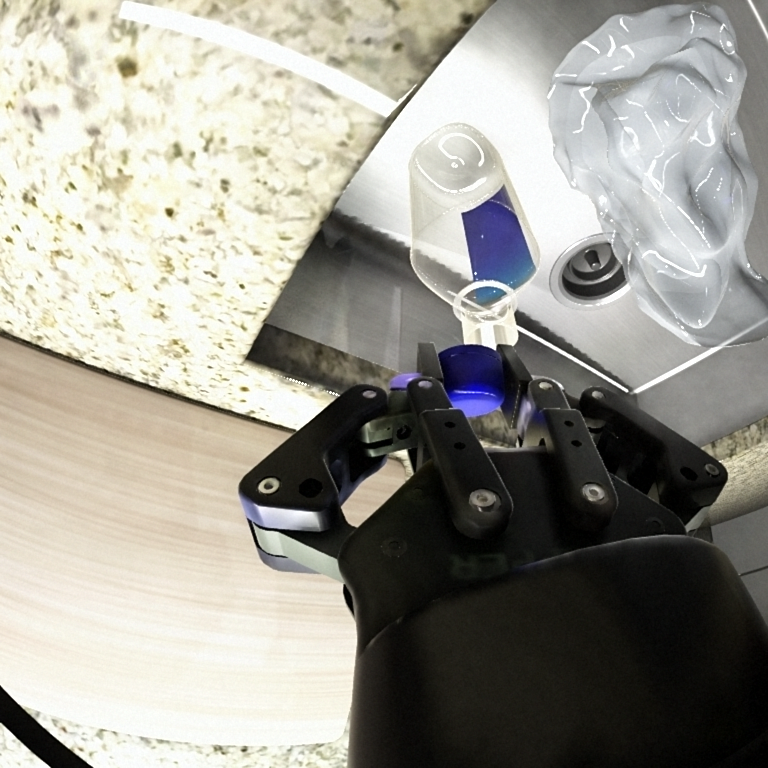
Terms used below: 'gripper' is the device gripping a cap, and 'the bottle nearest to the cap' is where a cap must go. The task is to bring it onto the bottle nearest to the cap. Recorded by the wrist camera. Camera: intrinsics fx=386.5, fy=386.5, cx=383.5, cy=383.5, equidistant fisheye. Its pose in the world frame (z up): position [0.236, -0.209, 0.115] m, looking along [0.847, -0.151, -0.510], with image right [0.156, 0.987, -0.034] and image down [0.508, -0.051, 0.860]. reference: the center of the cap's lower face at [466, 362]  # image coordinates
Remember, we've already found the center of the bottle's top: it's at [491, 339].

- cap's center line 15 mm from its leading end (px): [469, 394]
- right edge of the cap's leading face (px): [501, 358]
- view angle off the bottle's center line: 54 deg
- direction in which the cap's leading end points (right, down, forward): [0.02, -0.89, 0.45]
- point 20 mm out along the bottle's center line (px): [496, 376]
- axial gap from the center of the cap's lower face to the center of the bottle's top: 15.2 mm
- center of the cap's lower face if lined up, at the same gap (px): [495, 367]
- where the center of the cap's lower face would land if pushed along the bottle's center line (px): [463, 334]
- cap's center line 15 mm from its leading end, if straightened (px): [469, 393]
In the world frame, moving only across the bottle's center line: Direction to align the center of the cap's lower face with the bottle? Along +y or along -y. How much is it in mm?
+y, 12.8 mm
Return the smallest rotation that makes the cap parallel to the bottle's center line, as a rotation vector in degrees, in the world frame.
[0, -4, 0]
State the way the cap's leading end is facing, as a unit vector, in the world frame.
[-0.07, 0.00, -1.00]
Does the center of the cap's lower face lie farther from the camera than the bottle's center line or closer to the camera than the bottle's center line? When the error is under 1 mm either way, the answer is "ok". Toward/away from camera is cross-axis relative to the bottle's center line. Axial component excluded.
closer
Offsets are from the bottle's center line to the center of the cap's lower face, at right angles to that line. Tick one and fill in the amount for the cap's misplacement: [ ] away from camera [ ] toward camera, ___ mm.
Toward camera, 6.3 mm
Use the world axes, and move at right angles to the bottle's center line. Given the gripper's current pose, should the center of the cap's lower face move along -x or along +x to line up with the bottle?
+x
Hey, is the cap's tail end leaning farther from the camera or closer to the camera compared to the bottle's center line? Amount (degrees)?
farther, 4 deg
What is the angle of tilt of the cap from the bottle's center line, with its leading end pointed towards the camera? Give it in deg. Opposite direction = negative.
4
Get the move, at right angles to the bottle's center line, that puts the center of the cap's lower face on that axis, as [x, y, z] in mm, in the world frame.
[4.7, 12.8, 0.0]
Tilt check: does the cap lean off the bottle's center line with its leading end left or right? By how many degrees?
0 deg
